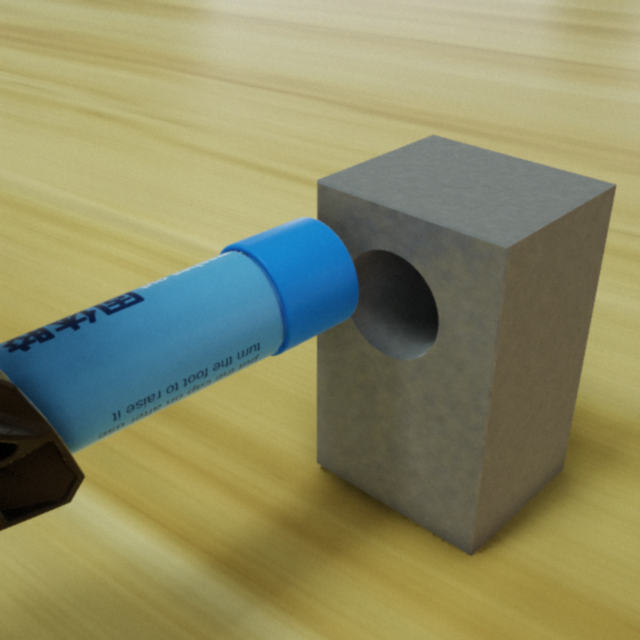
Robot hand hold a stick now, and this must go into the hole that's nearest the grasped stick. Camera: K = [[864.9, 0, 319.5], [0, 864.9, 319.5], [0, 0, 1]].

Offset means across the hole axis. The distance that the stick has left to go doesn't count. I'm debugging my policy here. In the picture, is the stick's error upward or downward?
Upward
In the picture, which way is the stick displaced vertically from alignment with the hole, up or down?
Up
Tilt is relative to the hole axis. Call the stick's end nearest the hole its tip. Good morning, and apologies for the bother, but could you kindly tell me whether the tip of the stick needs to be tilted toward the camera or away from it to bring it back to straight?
Away
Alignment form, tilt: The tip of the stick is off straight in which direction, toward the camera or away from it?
The tip is off straight by 6° toward the camera.
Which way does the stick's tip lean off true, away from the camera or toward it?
Toward
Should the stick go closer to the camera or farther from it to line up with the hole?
Closer
